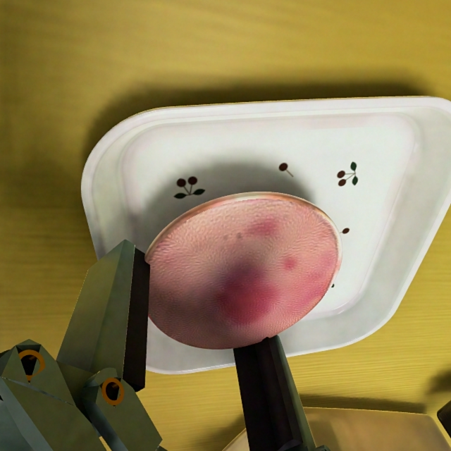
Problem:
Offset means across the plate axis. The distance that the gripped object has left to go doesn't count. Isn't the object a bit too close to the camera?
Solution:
Yes

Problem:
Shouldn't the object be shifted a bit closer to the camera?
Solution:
No

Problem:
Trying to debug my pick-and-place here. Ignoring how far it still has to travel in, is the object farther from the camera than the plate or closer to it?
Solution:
Closer

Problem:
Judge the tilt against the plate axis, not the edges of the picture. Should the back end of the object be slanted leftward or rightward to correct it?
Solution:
It should be slanted leftward.

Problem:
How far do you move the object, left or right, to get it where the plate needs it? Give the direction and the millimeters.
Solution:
16 mm right
